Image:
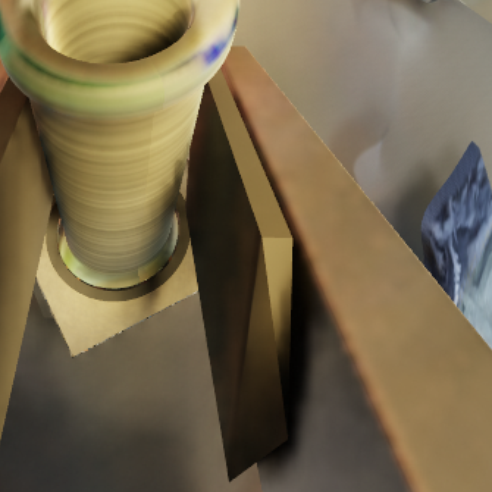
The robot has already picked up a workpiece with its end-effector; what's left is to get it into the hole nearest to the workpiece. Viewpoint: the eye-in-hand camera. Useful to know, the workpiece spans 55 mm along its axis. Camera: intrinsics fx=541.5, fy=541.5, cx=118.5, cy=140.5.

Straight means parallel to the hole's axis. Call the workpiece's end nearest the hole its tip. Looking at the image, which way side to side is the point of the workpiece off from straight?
Right
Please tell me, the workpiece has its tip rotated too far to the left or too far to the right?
Too far to the right.
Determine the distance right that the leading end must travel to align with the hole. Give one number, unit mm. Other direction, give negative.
0
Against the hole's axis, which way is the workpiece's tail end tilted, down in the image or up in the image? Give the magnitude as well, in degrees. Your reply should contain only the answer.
up, 17.8°
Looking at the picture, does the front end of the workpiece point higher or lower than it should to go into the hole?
lower
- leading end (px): (117, 231)
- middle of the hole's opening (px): (119, 230)
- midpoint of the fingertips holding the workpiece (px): (118, 128)
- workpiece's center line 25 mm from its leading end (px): (112, 171)
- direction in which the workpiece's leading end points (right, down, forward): [0.03, 0.46, 0.89]
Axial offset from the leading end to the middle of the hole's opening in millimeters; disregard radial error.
Can't tell exactly from nearly end-on: roughly 0 to 7 mm. A side view would settle it.
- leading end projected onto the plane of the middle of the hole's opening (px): (116, 231)
